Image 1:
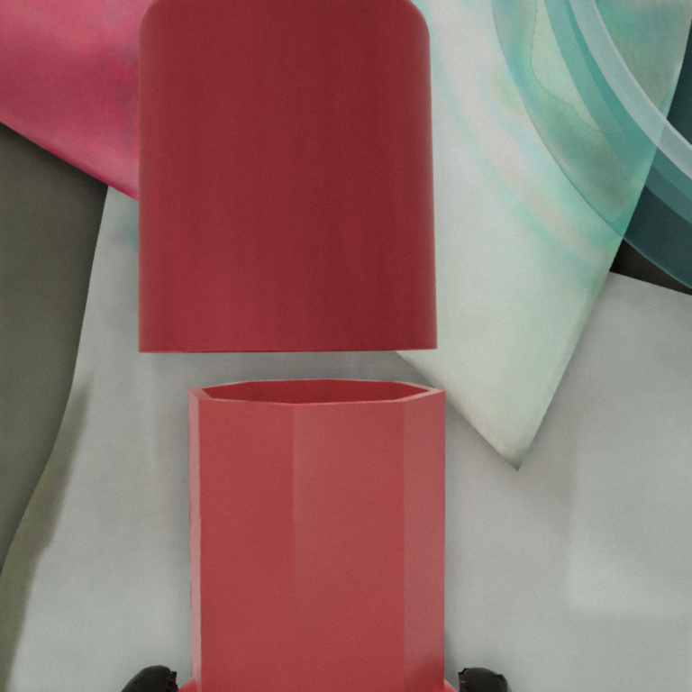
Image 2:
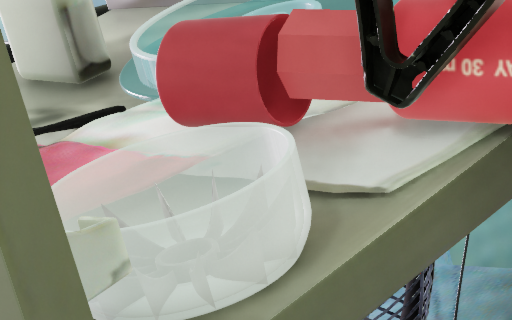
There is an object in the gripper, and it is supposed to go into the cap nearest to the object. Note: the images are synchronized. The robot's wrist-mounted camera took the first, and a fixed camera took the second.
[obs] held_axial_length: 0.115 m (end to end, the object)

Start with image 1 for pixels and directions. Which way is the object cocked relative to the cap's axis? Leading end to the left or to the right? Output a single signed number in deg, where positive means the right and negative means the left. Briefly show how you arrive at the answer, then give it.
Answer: Leading end at (314, 389)
30 mm back along its center line: (315, 656)
If it were straight, that would be at (318, 663)
The difference has a component of 2.7 px to the left
At about 9.04 px/mm, that's 2.7 / 9.04 = 0.3 mm
Its tail end leans asin(0.3 / 30) = 1° that way, so its leading end points to the right
Final answer: 1
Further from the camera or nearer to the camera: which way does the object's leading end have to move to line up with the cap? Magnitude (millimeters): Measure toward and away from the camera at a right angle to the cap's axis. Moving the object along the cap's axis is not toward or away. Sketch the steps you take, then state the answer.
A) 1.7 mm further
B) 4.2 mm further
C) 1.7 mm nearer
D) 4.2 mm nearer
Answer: Image 1: leading end at (314, 389), cap at (289, 350)
Image 2: leading end at (301, 54), cap at (286, 70)
Let g be the gap along the axis, d the offset away from image 1's camera, and s the offset to the right in image 1
s ≈ 2.7 mm
In image 1 it looks 4.3 mm out along the axis: 1.0 g + 0.01 d = 4.3
In image 2 it looks -4.7 mm across the axis (down is positive): 0.98 d - 0.2 s = -4.7
Solving: g = 4.3 mm, d = -4.2 mm
Final answer: B
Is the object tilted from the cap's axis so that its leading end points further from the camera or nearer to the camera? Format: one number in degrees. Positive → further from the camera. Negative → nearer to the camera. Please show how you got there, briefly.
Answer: If it were straight, the object would be seen about 93° from end-on
It's seen about 96° from end-on
Its tail end leans 96 - 93 = 3° further from the camera, so its leading end points nearer to the camera
Final answer: -3
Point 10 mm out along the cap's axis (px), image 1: (291, 437)
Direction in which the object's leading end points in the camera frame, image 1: [0.00, -1.00, -0.05]
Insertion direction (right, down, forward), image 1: [-0.01, -1.00, 0.01]
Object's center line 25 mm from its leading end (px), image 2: (374, 56)
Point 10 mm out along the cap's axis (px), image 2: (314, 69)
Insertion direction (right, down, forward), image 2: [-0.83, 0.00, 0.55]
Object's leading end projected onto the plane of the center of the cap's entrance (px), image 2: (288, 54)
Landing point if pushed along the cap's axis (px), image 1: (314, 350)
